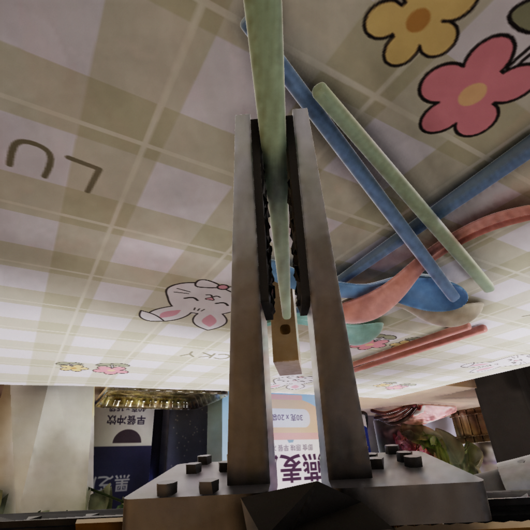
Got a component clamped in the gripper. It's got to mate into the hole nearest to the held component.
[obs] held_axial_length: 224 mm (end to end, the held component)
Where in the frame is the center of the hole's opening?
(285,329)

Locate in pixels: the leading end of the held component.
(286,315)

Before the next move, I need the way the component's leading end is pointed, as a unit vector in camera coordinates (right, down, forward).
[0.08, 0.46, 0.88]

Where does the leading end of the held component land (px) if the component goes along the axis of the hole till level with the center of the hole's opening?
(289,325)

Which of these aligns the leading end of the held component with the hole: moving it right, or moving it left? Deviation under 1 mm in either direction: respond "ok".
left

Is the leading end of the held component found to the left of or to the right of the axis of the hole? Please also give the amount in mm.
right, 2.9 mm

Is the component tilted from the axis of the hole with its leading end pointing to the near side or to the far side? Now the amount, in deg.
far side, 1°

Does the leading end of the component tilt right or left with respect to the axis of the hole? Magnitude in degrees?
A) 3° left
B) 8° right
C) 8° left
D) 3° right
A

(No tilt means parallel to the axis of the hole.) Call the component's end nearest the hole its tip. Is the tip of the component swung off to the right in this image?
No.

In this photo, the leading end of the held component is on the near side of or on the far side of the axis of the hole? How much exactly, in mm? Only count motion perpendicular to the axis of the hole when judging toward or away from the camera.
far side, 1.5 mm

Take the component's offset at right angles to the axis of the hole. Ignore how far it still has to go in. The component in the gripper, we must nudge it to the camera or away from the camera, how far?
To the camera, 1.5 mm.

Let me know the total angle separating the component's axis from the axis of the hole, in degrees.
3°
